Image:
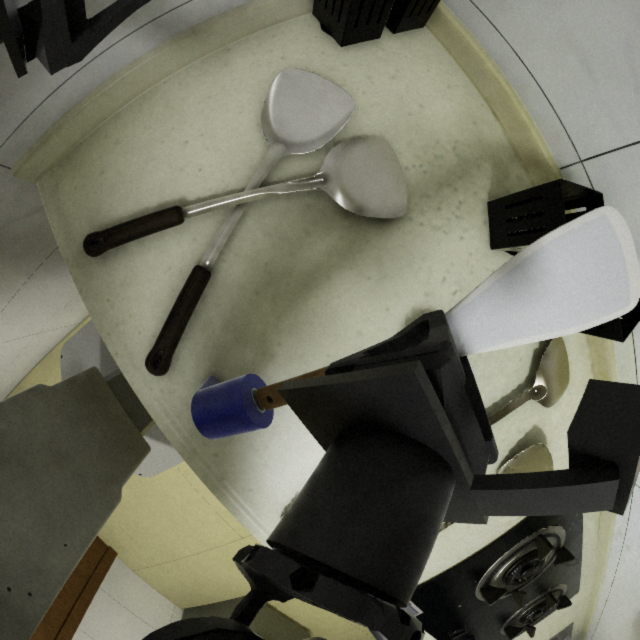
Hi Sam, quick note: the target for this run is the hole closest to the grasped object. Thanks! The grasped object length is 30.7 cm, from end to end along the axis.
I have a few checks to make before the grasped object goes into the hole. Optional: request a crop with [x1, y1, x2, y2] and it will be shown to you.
[200, 360, 300, 460]
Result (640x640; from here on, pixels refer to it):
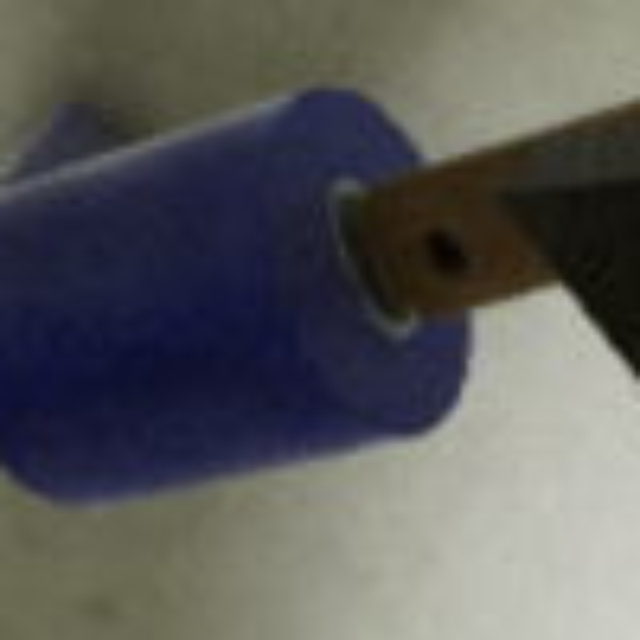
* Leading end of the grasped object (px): (386, 257)
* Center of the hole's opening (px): (374, 259)
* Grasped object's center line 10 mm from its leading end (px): (438, 241)
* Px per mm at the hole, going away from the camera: 3.6
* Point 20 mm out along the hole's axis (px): (495, 223)
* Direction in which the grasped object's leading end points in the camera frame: [-0.81, 0.36, 0.47]
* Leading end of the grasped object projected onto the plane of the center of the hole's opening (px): (342, 270)
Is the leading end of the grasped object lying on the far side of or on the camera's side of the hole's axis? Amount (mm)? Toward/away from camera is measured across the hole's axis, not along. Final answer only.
Camera's side, 9.2 mm
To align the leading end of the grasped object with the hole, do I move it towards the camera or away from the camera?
Away
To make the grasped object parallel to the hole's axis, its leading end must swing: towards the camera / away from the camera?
Towards
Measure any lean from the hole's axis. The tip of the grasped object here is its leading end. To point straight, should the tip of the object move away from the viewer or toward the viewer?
toward
